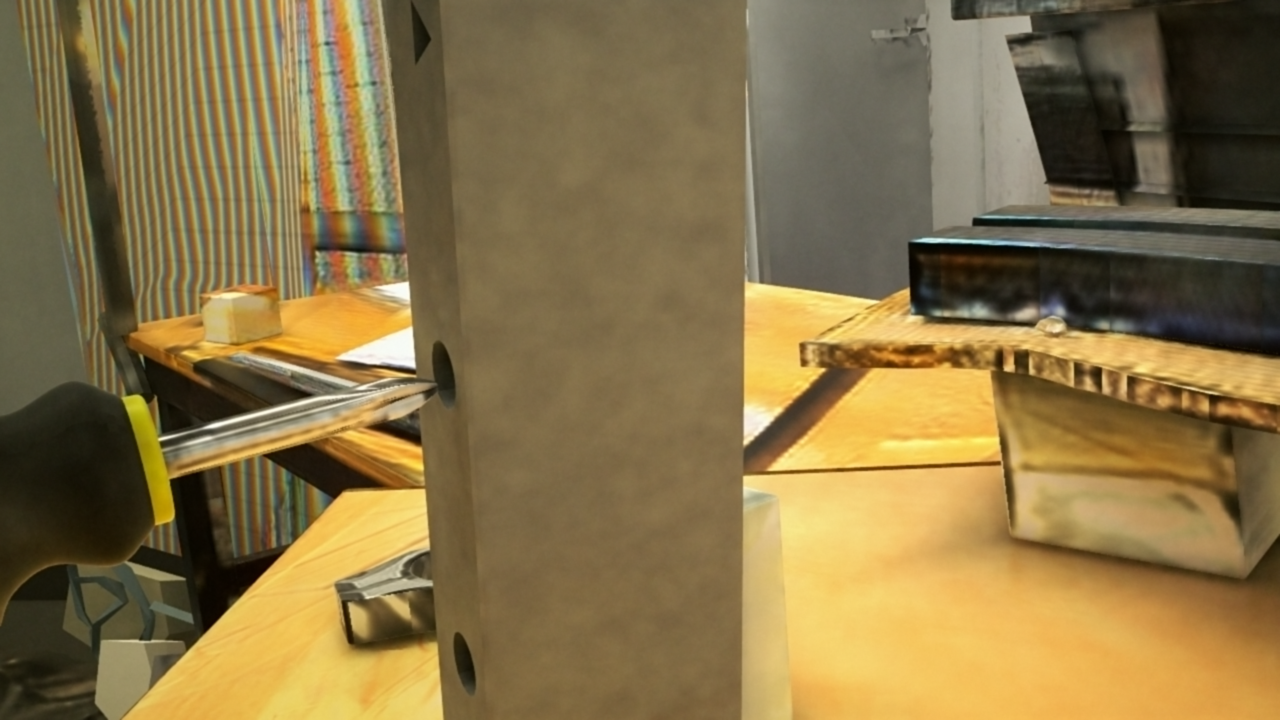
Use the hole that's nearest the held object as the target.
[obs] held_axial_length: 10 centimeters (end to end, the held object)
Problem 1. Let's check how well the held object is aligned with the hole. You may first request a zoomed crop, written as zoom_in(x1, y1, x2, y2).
zoom_in(160, 190, 530, 560)
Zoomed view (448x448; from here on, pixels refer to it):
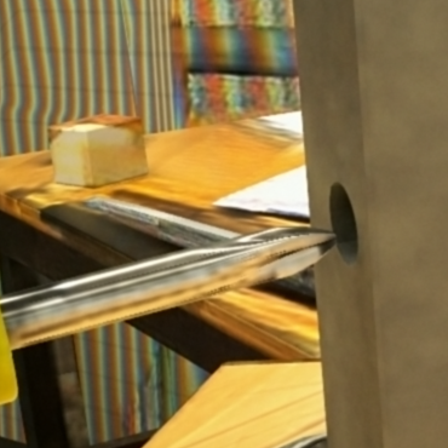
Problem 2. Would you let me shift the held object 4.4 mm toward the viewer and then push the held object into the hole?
No. That move goes the wrong way. Swing the held object's rear end 4° toward the top of the picture, pivoting on its leading end. Shift the held object 4.4 mm away from the viewer. Then push it straight in.
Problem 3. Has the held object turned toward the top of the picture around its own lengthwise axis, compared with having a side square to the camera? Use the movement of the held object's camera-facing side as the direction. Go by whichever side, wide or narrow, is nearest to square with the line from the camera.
no
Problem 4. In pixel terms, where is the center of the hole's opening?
(343, 224)
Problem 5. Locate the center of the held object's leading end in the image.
(334, 237)
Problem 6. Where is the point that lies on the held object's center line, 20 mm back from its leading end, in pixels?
(160, 283)
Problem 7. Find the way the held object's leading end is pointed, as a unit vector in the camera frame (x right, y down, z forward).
[0.89, -0.24, 0.39]
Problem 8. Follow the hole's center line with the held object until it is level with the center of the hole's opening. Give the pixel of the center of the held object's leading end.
(356, 233)
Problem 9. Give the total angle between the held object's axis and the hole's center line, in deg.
4
